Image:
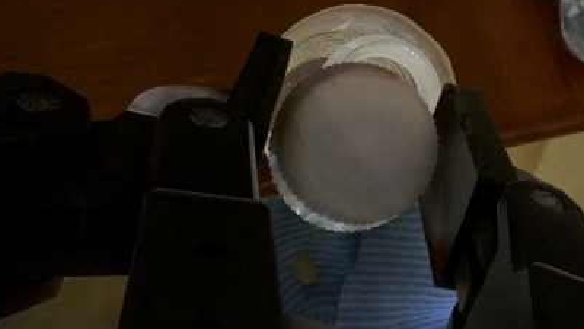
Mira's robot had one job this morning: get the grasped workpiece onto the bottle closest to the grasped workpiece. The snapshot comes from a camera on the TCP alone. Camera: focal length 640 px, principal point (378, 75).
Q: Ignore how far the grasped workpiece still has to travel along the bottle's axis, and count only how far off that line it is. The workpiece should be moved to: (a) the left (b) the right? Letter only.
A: b
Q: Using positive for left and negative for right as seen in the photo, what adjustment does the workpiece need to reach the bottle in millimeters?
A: -12 mm
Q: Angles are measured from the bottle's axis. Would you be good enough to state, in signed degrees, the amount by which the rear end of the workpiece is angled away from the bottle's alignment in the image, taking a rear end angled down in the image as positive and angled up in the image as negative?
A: -11°
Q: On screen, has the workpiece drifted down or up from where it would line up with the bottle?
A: Down
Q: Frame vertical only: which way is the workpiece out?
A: Toward the bottom
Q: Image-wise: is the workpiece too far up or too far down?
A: Too far down
